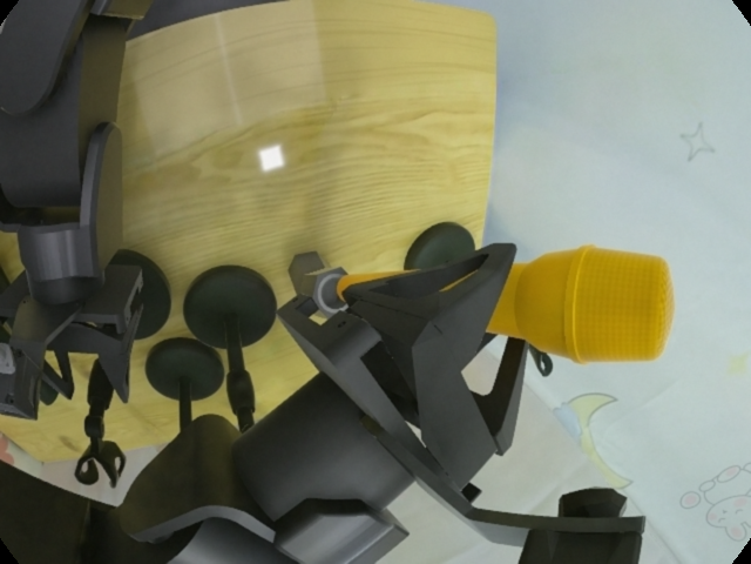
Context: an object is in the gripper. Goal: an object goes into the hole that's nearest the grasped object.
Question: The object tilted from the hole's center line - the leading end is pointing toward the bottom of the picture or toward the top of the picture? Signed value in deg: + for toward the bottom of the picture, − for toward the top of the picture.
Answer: 0
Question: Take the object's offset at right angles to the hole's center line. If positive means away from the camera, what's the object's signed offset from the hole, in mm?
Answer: +6.4 mm
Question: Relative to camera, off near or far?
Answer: Far
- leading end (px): (348, 288)
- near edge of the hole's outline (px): (321, 292)
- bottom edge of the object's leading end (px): (347, 301)
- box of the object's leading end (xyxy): [336, 275, 360, 301]
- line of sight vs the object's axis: 27 degrees
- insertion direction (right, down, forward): [-0.53, -0.01, 0.85]
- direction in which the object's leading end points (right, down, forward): [-0.53, -0.02, 0.85]
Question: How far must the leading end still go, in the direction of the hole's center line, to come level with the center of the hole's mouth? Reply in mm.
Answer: Hard to tell at this size: about 3 to 32 mm. A closer look would help.
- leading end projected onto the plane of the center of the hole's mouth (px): (342, 288)
